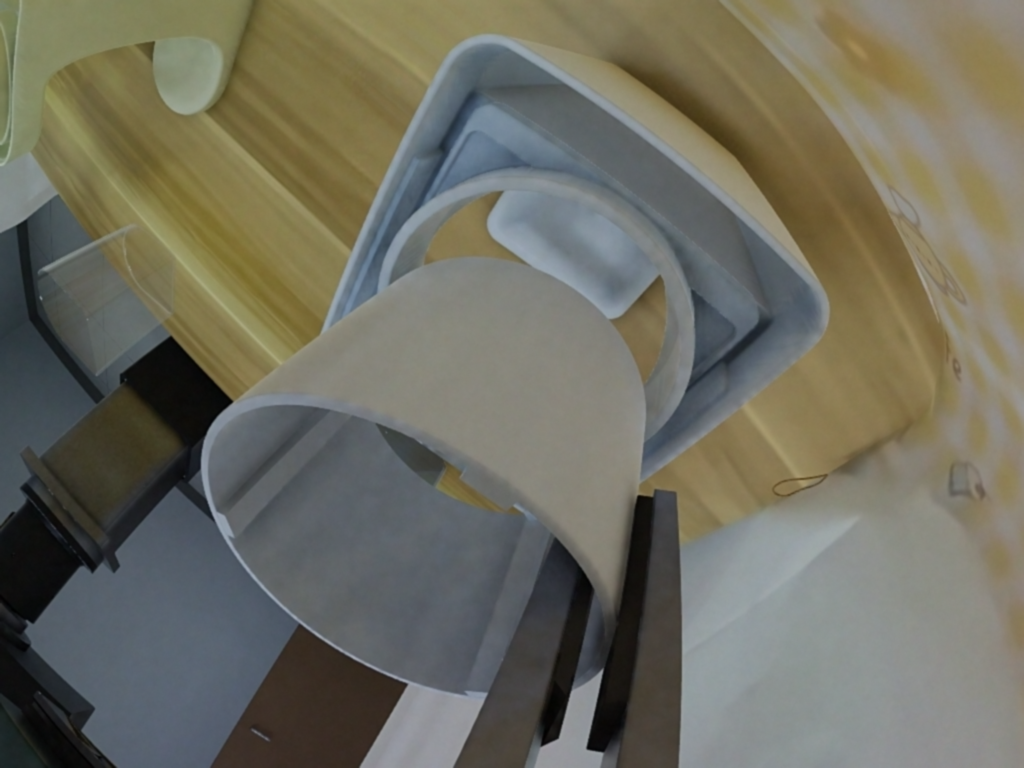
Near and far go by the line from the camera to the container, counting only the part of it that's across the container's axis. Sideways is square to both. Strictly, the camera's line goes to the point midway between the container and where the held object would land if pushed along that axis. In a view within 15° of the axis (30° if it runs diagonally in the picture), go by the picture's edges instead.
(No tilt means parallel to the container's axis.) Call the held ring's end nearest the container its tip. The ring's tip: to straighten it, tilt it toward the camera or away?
Toward, by 5°.
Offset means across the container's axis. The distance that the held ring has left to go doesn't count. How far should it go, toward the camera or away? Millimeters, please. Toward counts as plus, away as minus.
+21.8 mm
